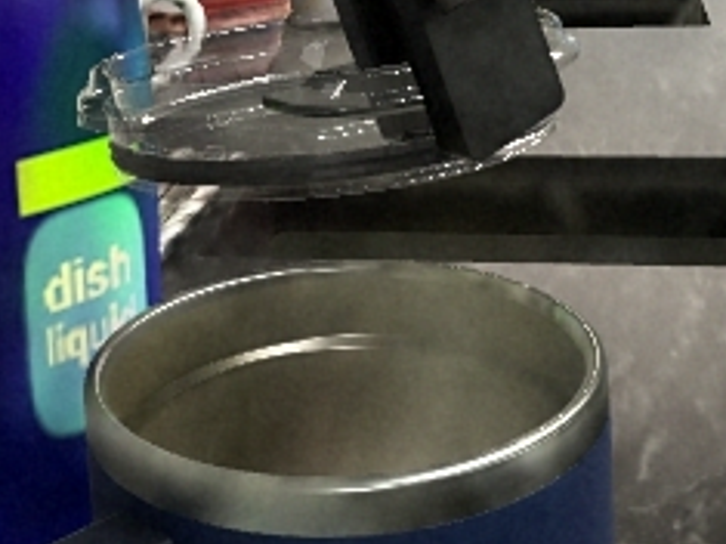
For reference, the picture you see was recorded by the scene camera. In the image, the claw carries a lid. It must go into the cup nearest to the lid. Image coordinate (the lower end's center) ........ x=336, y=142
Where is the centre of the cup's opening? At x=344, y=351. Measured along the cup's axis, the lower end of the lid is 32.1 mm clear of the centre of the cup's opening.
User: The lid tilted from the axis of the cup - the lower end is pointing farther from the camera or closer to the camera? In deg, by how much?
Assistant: closer, 4°
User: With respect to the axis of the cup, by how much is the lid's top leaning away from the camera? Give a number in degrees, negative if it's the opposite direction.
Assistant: 4
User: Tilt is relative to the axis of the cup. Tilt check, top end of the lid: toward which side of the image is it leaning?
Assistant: Left
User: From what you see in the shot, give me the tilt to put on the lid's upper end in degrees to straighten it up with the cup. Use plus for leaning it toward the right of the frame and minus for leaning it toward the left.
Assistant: 3°
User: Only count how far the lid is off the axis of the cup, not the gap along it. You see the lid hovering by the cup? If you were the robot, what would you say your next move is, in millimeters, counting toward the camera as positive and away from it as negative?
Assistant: +17 mm
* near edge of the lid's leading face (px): x=338, y=197
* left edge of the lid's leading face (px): x=118, y=167
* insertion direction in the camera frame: [0.06, 0.99, 0.12]
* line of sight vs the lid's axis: 78°
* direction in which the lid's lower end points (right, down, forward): [0.11, 0.99, 0.05]
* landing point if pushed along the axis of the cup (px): x=345, y=311
